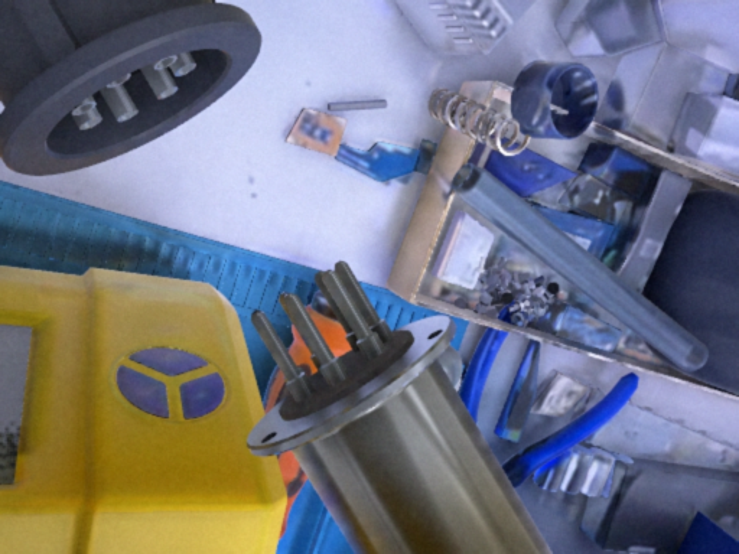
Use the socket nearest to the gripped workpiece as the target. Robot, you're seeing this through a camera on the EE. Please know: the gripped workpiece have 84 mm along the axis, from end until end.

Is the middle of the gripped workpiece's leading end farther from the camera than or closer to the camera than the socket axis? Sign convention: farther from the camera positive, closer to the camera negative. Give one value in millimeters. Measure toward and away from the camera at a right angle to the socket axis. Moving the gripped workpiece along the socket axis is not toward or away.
6.0
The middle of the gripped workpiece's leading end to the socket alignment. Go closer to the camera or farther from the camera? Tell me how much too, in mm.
closer, 6.0 mm
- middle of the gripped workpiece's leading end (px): (294, 288)
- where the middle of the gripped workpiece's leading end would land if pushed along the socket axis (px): (184, 101)
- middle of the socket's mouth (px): (142, 106)
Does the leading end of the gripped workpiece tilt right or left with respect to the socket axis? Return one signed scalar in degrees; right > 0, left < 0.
-0.7
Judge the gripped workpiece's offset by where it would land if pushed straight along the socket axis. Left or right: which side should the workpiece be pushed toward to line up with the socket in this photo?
left
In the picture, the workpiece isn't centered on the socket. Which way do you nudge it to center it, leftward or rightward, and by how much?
Leftward, 4.3 mm
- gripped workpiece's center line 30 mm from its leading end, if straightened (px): (418, 498)
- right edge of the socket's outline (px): (229, 60)
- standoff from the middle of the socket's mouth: 25.4 mm
